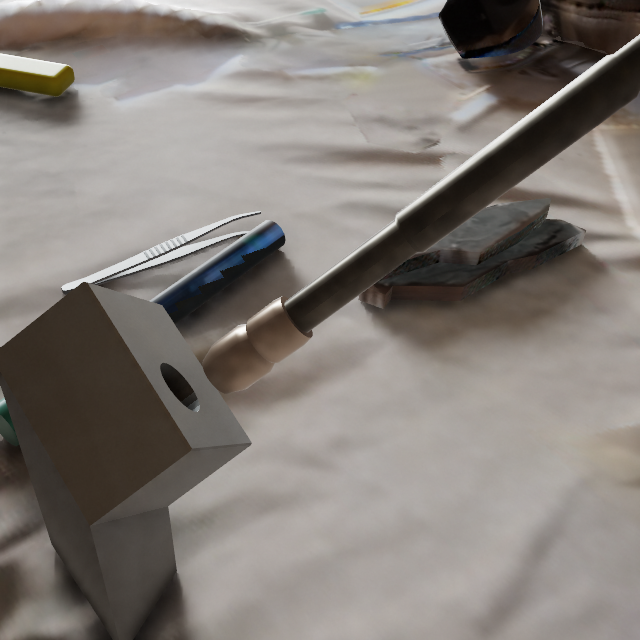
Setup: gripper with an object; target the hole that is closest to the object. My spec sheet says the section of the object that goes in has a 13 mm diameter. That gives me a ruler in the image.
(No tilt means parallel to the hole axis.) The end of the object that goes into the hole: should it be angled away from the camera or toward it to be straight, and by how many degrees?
Toward the camera, 8°
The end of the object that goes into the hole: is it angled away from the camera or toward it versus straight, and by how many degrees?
Away from the camera, 8°
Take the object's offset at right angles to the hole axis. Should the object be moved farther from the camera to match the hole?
No
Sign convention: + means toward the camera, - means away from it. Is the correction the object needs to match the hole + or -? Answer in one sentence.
The correction is +.
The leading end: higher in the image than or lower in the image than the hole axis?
lower
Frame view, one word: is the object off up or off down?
down
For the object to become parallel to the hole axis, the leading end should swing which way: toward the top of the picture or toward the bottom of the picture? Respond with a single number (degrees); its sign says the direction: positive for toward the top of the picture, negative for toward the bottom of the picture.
0
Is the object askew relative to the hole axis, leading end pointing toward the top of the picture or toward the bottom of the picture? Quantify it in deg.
0 deg
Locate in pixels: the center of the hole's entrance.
(180, 387)
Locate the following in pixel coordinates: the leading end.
(213, 378)
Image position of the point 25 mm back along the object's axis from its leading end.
(294, 318)
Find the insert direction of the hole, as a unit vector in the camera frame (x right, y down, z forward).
[-0.79, 0.60, 0.13]
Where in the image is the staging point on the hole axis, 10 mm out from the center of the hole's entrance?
(213, 361)
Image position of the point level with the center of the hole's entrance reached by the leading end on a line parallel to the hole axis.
(193, 393)
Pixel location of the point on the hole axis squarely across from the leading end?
(201, 371)
